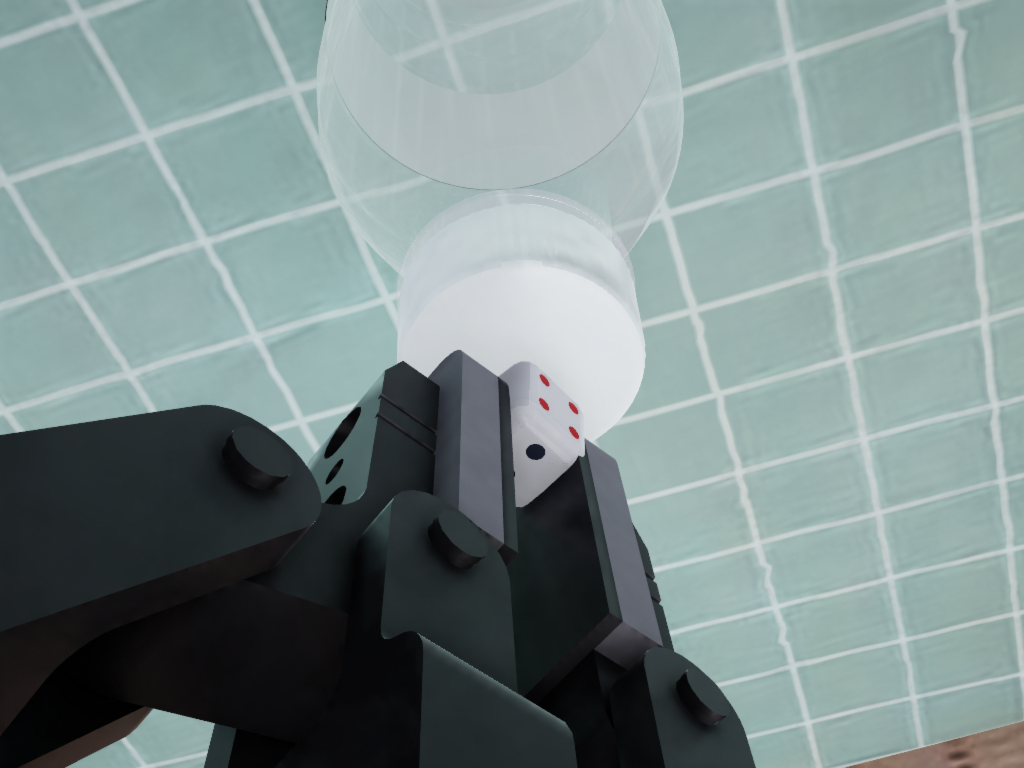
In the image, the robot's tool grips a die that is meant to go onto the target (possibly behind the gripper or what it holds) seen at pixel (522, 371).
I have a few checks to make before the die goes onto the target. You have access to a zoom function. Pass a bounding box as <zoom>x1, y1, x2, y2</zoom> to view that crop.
<zoom>310, 160, 760, 610</zoom>
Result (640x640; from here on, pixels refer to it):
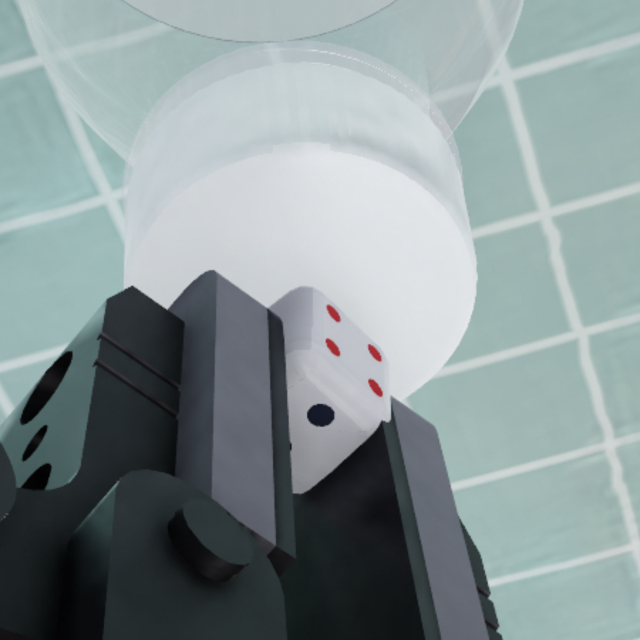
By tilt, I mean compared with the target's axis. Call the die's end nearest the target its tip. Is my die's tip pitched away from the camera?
Yes.
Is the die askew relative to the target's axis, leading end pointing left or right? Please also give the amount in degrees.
right, 4°
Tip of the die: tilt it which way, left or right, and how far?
4° to the left
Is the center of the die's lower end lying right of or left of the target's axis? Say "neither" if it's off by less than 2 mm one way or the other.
neither
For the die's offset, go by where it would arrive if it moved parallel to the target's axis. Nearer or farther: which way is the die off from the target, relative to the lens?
Farther
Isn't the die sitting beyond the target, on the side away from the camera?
Yes
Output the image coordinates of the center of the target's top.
(302, 300)
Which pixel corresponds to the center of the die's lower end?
(302, 351)
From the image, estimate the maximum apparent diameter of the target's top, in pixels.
353 px
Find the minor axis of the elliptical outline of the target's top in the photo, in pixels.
286 px
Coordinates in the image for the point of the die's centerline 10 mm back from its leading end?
(299, 420)
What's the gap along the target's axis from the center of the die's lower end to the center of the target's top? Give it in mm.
3.9 mm
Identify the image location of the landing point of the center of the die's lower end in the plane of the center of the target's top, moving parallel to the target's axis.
(300, 322)
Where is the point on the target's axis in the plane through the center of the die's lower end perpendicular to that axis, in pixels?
(304, 328)
